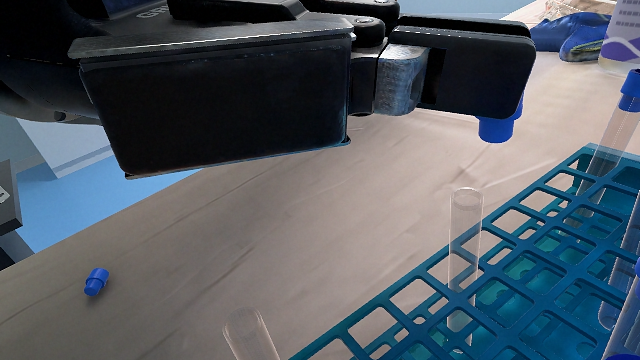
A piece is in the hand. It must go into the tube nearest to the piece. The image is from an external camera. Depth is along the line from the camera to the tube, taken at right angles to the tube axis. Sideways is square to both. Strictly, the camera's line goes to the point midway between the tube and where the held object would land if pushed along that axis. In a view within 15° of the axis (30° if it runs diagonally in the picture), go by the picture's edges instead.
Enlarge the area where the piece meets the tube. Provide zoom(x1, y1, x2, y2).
zoom(400, 100, 570, 270)
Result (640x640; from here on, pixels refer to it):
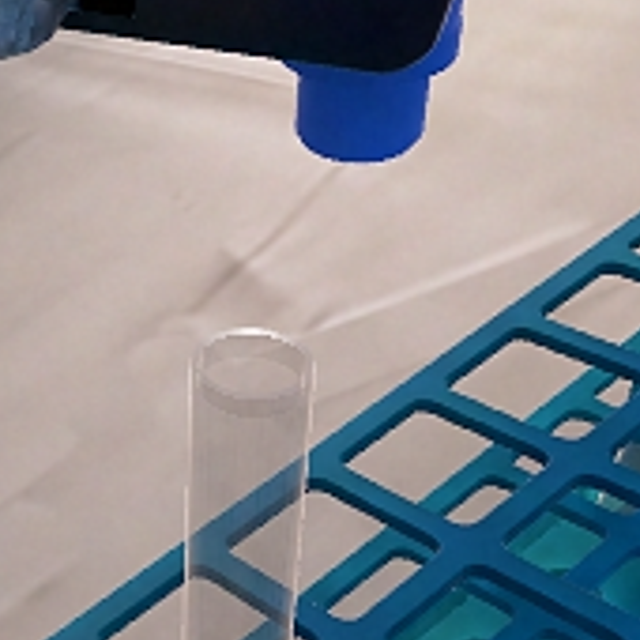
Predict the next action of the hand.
Shift the piece 7.6 mm left and 2.2 mm away from the camera. Then guide it straight in.
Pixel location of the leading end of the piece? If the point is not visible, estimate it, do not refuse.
[357, 138]
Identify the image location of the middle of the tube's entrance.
[251, 363]
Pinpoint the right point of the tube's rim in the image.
[306, 367]
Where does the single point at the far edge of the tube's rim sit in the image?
[254, 334]
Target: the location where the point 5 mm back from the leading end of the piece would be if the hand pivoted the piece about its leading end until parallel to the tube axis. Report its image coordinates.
[361, 85]
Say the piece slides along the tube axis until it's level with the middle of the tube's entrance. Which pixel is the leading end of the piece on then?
[335, 383]
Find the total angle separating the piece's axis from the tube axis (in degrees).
1 degree
